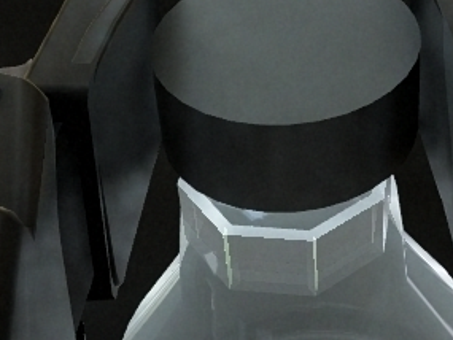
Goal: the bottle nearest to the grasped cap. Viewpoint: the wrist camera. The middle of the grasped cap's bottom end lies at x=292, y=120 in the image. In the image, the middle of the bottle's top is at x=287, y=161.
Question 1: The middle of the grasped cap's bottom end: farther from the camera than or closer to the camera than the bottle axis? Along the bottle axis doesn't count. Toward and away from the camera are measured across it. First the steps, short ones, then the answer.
Lower end at x=292, y=120, bottle at x=287, y=161
Gap along the axis ≈ 1.9 mm
Pushed straight on, it lands at x=292, y=132
Its miss has a component of 28.0 px farther from the camera
Scale that way ≈ 5.89 px/mm
Offset = 28.0 / 5.89 = 4.8 mm
Answer: Farther
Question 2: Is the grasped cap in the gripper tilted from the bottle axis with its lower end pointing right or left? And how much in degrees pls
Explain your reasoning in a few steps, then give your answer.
Lower end at x=292, y=120
10 mm back along its center line: x=288, y=51
If it were straight, that would be at x=287, y=52
The difference has a component of 0.2 px right
At about 9.05 px/mm, that's 0.2 / 9.05 = 0.0 mm
Its back end leans asin(0.0 / 10) = 0° that way
Answer: 0 deg
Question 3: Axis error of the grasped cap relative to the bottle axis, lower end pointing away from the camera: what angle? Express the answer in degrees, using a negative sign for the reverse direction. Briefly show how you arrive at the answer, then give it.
Lower end at x=292, y=120
10 mm back along its center line: x=288, y=51
If it were straight, that would be at x=287, y=52
The difference has a component of 0.9 px farther from the camera
At about 5.43 px/mm, that's 0.9 / 5.43 = 0.2 mm
Its back end leans asin(0.2 / 10) = 1° that way, so its lower end points closer to the camera
Answer: -1
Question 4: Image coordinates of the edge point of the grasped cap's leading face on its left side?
x=162, y=130
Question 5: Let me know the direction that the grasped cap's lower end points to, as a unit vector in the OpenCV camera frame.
[-0.02, 0.84, 0.54]
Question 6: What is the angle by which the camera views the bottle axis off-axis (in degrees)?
47 deg
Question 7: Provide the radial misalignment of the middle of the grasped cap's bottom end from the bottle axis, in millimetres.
4.8 mm
